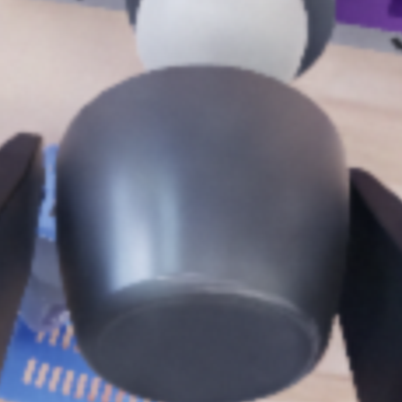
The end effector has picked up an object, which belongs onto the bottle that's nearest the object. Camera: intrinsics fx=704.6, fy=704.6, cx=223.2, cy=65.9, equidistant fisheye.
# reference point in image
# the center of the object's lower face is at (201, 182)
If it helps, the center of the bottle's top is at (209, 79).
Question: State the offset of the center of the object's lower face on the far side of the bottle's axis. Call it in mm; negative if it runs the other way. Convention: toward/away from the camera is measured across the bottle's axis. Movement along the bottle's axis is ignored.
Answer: +2.3
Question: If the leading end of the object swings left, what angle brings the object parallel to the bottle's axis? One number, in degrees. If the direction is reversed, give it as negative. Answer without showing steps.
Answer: -9
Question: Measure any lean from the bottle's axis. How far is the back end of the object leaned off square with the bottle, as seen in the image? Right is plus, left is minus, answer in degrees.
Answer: 9°
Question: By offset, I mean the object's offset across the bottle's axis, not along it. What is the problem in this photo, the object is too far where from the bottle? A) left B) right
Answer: B
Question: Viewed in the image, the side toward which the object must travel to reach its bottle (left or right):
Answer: Left
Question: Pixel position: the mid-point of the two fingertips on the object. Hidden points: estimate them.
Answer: (203, 168)
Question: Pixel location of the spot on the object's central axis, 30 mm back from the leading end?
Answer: (204, 349)
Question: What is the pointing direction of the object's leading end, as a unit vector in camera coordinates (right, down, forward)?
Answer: [-0.03, -0.58, 0.81]
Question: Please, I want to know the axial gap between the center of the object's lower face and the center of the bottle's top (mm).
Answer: 23.2 mm
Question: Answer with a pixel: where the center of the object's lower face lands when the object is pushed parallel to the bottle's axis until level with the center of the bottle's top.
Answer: (220, 92)
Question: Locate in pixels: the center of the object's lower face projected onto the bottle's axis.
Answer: (188, 168)
